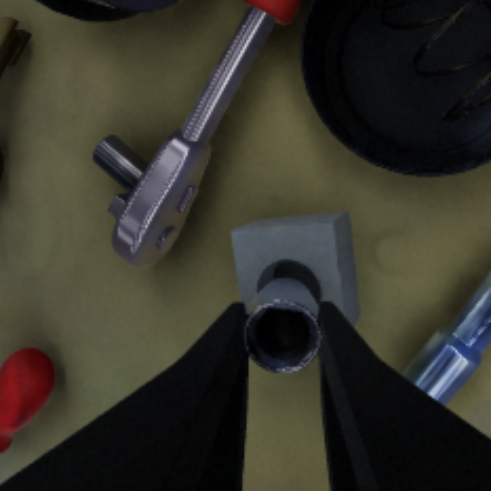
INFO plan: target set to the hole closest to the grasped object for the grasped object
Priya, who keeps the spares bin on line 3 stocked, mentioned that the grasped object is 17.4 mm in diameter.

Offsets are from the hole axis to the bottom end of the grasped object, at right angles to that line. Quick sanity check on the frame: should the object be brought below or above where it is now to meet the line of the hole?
Above
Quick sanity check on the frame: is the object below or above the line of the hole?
Below
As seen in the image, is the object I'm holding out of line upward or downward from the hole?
downward
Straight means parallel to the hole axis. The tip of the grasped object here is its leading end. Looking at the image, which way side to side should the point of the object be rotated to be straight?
Right
